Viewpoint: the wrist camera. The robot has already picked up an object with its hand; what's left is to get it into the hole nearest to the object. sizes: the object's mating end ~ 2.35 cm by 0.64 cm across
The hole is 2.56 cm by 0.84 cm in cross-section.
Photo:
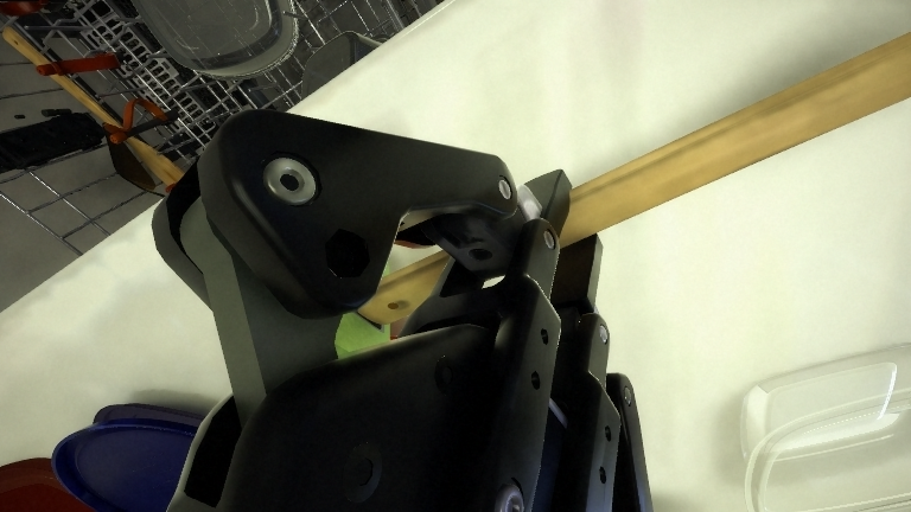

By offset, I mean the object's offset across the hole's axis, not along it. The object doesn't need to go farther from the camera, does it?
Yes, it does.

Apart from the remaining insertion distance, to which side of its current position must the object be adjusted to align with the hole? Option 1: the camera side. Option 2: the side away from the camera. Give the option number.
2

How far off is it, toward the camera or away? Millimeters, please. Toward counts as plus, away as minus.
+6 mm

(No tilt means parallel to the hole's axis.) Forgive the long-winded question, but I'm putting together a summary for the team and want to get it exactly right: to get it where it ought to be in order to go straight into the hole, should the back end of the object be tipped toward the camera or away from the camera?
Away

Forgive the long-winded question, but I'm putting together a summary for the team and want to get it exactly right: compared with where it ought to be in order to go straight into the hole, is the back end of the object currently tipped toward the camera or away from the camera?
Toward

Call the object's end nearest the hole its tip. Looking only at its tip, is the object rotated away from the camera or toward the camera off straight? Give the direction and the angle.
Away from the camera, 6.4°

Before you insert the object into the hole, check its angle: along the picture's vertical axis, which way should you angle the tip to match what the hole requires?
Down
